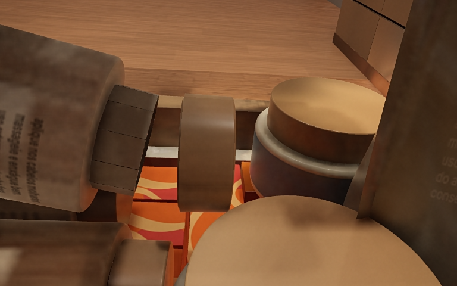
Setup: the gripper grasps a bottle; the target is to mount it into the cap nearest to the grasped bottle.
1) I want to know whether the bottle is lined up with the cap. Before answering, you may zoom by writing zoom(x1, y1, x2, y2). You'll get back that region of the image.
zoom(0, 0, 260, 260)
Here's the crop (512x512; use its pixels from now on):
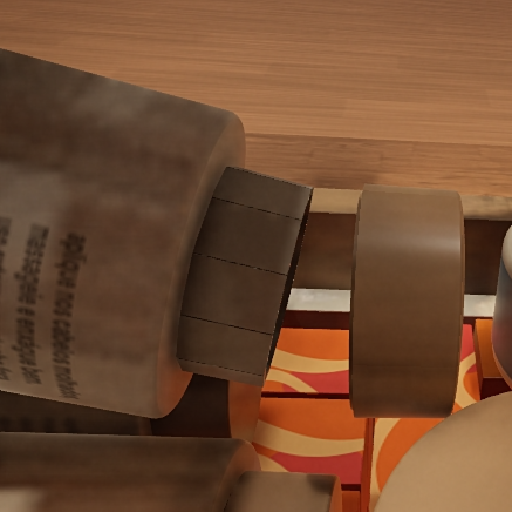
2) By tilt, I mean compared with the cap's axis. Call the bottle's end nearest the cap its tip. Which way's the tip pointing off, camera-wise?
Away from the camera.
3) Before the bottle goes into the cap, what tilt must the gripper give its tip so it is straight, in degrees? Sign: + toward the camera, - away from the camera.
+7°
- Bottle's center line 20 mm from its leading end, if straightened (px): [183, 281]
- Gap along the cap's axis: 13.0 mm
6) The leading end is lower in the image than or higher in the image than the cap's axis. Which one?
Higher
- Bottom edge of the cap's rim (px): [352, 405]
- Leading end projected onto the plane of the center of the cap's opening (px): [357, 288]
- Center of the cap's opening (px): [357, 300]
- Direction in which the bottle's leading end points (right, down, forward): [0.96, 0.23, 0.19]
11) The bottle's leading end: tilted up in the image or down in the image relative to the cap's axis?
Down
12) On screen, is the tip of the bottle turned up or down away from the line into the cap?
down
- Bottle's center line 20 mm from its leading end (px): [183, 261]
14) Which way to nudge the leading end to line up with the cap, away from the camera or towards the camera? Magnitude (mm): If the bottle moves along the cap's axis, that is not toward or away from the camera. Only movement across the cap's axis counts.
Can't tell exactly from this view: somewhere between 5.0 mm towards and 12.0 mm away. I'd look again from closer, or from another side.
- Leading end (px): [289, 285]
